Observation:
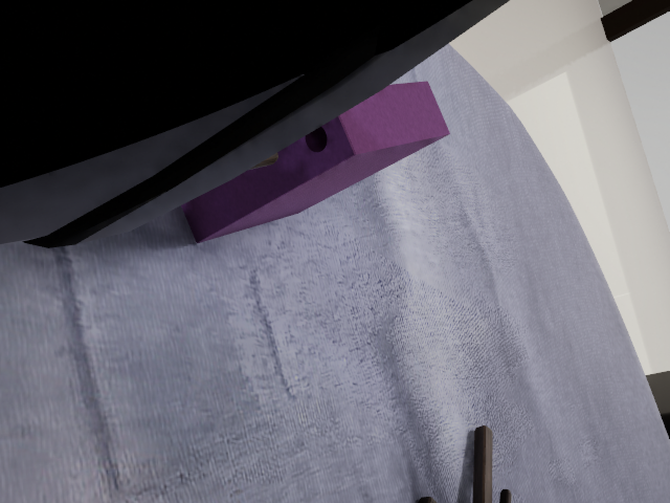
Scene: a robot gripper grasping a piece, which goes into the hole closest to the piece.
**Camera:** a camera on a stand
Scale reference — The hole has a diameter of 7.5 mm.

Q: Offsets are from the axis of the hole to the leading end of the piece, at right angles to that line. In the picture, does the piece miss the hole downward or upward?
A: It misses downward in the picture.
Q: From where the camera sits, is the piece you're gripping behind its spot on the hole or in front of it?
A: Behind
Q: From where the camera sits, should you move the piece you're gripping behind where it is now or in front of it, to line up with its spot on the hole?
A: In front
